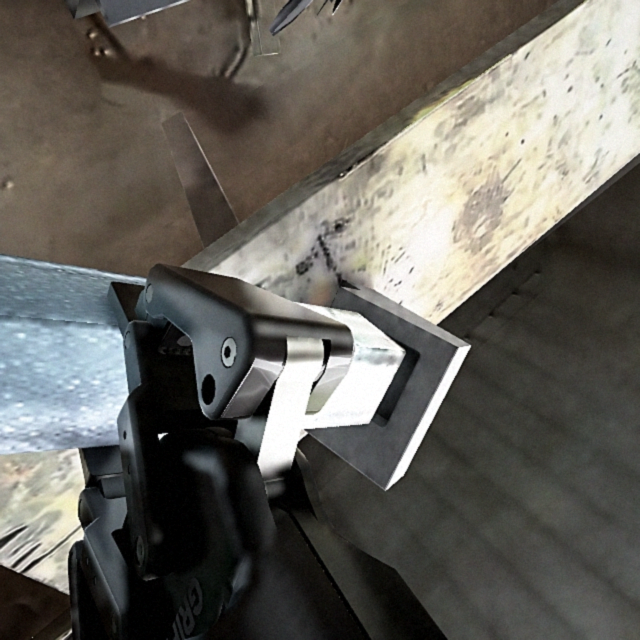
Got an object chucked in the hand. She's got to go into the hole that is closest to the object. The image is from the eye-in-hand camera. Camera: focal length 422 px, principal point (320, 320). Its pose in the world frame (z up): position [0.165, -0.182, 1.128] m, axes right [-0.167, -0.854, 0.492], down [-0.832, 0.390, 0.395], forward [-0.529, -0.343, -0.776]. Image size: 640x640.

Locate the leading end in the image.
(361, 366)
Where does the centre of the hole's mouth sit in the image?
(368, 371)
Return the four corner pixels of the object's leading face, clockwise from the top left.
(355, 310), (407, 351), (367, 425), (323, 378)
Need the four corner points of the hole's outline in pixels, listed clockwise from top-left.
(354, 316), (421, 353), (384, 429), (322, 387)
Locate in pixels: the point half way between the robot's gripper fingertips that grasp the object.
(117, 351)
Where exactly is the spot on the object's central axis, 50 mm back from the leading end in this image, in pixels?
(299, 363)
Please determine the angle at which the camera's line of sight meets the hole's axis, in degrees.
25.1°
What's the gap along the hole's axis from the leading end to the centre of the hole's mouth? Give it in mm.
13 mm
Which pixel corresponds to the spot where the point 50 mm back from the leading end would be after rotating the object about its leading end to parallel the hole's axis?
(320, 373)
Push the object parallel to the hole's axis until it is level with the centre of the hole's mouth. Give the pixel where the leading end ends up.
(370, 364)
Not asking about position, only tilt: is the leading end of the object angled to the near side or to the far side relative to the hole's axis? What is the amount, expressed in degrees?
Near side, 16.3°
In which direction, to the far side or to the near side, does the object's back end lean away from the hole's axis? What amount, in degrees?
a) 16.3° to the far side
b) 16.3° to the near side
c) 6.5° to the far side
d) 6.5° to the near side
a
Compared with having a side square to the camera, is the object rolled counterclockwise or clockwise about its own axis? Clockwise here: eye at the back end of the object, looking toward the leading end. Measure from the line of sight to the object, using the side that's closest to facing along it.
Clockwise
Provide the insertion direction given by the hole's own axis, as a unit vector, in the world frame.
[-0.55, -0.73, -0.40]
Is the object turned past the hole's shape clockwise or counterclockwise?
clockwise
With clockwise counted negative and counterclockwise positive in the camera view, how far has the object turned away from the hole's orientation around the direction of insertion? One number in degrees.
-3.9°
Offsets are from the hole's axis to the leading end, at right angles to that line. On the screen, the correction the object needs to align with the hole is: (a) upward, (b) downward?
(b) downward
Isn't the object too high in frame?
Yes
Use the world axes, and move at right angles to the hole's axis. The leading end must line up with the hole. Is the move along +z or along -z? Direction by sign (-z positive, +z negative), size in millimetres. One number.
-1
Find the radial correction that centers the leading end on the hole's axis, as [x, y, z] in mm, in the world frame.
[-4.0, 2.4, 1.1]
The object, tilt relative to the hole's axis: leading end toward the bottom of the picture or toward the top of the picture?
Down
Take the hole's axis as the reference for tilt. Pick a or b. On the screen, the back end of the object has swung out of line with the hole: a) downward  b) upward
b
